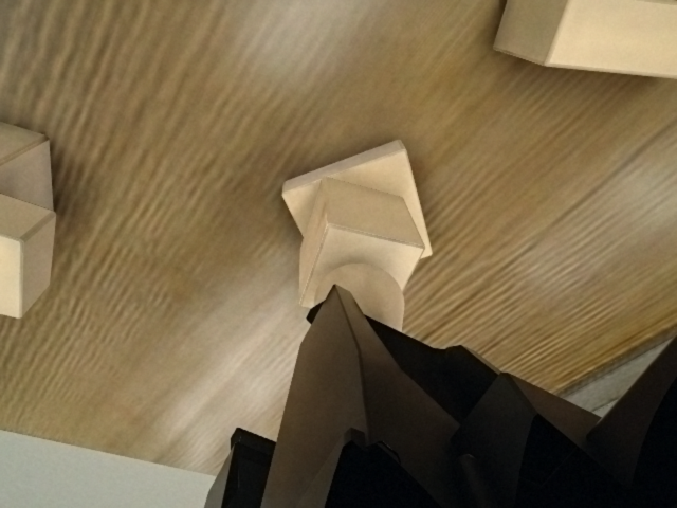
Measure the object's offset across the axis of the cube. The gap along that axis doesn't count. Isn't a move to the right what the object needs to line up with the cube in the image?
Yes
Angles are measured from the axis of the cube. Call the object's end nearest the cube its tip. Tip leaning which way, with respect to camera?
Away from the camera.
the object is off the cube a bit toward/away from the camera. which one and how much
away, 0.7 mm
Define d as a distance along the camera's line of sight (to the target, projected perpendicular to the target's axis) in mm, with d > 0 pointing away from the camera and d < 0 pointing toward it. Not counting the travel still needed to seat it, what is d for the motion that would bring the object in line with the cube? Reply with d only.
-0.7
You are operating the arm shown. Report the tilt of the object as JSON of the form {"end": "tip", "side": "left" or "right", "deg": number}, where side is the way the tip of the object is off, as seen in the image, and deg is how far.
{"end": "tip", "side": "right", "deg": 5}
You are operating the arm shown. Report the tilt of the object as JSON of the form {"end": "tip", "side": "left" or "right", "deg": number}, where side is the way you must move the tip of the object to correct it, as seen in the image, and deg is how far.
{"end": "tip", "side": "left", "deg": 5}
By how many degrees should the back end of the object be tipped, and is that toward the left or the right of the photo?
5°, toward the right.
